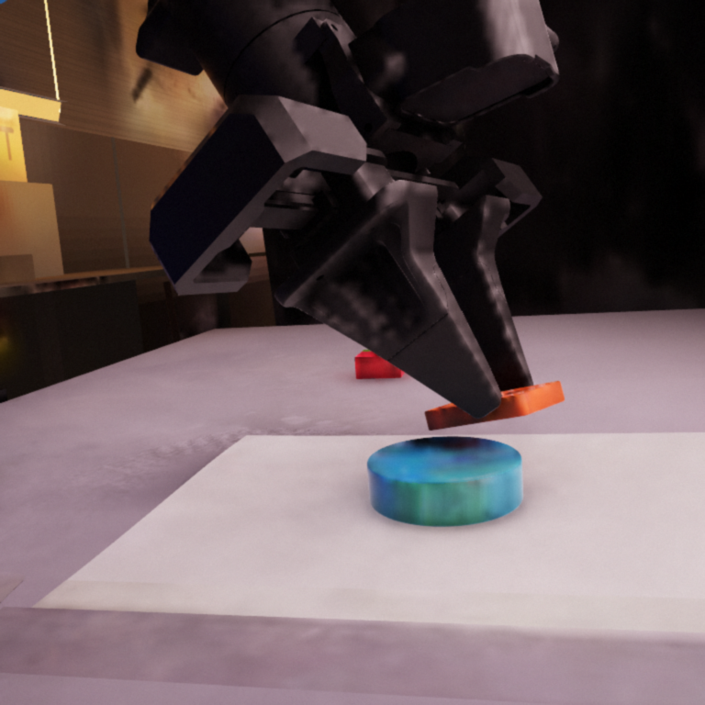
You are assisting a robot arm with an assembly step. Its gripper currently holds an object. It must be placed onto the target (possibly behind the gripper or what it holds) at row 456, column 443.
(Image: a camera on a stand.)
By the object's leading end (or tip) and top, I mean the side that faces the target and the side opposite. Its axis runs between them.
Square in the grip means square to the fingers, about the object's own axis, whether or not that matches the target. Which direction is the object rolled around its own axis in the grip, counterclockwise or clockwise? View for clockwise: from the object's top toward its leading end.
Clockwise
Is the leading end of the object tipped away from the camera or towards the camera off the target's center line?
Towards
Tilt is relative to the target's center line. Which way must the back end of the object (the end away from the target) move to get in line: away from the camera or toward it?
Toward it
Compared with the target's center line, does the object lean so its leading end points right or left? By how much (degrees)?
Right, 12°
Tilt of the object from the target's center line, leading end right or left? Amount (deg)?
Right, 12°
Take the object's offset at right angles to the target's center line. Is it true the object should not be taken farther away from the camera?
Yes
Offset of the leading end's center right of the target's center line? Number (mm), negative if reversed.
+18.3
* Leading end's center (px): (495, 416)
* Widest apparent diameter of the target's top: 155 px
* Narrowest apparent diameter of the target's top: 47 px
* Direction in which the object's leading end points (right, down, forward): [0.24, 0.97, -0.04]
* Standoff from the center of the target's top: 9.7 mm
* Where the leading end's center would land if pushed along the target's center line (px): (496, 442)
